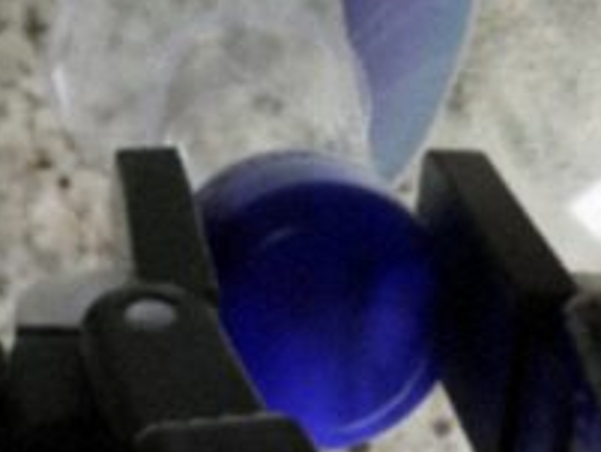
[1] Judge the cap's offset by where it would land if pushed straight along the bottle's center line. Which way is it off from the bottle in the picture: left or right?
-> Right

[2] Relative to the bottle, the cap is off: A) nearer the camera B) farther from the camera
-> B

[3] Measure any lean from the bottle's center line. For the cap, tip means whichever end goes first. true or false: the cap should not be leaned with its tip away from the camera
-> true

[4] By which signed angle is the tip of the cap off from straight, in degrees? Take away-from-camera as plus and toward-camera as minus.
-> +13.8°

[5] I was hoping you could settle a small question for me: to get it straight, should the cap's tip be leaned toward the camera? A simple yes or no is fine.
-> Yes

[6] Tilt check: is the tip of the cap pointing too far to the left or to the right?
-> left

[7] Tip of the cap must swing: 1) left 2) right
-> 2

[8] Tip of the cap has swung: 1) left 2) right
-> 1
